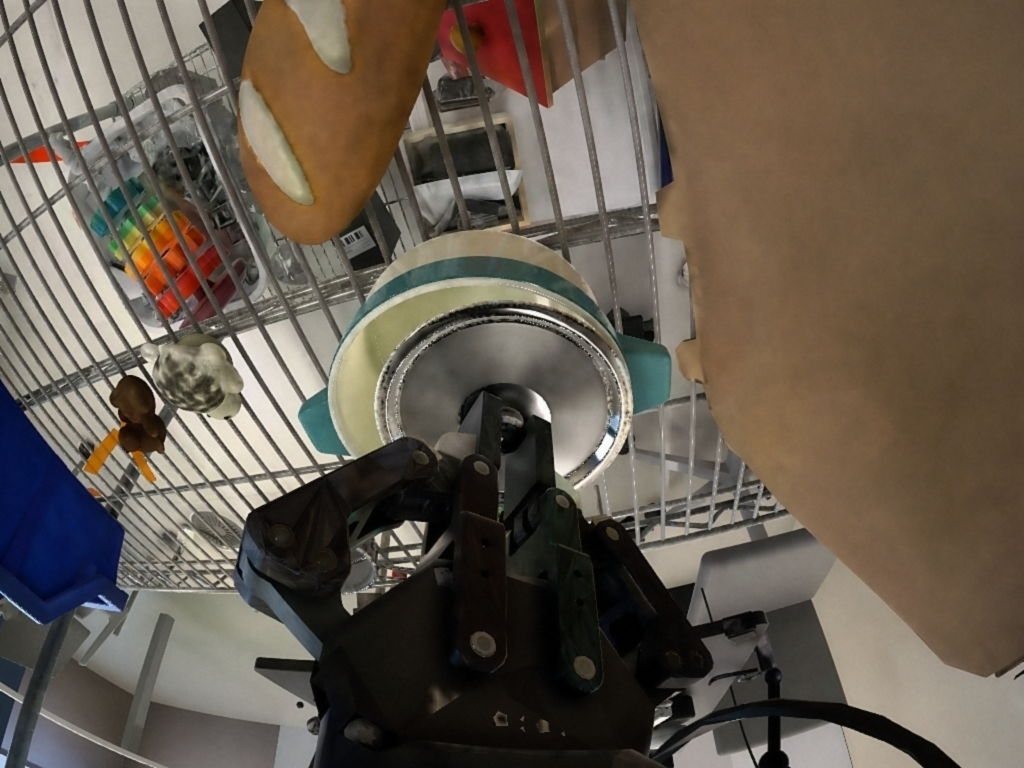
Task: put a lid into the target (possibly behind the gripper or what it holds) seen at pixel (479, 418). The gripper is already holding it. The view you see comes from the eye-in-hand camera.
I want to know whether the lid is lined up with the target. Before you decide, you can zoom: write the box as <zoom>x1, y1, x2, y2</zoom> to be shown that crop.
<zoom>260, 30, 840, 610</zoom>
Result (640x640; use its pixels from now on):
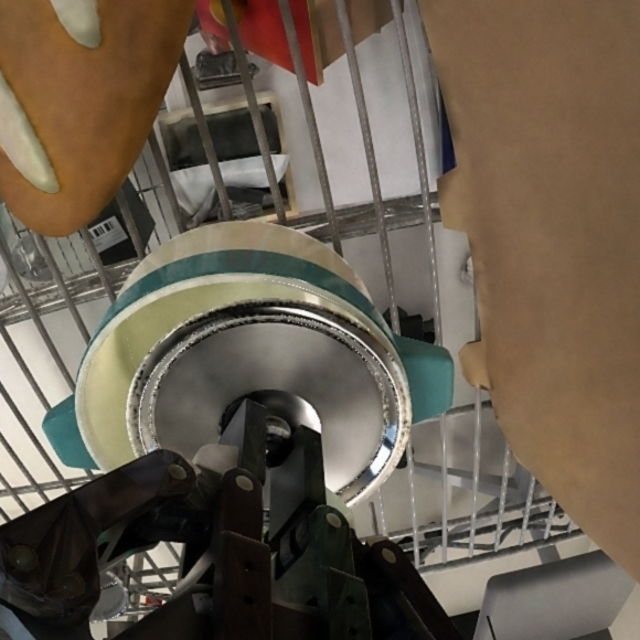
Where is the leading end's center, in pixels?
[269, 425]
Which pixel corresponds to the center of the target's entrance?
[242, 428]
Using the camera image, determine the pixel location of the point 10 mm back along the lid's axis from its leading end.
[269, 443]
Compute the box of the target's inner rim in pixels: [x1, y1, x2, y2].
[81, 282, 401, 527]
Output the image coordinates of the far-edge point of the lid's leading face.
[267, 511]
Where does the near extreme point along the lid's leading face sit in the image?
[271, 313]
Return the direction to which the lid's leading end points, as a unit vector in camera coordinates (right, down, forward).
[-0.02, -0.55, 0.84]
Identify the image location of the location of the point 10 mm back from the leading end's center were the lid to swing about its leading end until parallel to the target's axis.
[269, 445]
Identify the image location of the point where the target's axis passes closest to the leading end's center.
[241, 442]
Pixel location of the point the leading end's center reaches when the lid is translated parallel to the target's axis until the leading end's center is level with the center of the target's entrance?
[268, 412]
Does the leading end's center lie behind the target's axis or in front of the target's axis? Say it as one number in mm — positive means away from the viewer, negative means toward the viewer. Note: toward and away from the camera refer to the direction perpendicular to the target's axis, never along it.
-8
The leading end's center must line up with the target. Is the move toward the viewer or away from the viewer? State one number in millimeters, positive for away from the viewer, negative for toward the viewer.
8
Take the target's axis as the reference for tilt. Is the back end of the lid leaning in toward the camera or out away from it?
toward
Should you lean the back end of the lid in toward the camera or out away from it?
away
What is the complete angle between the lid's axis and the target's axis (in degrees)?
5.5
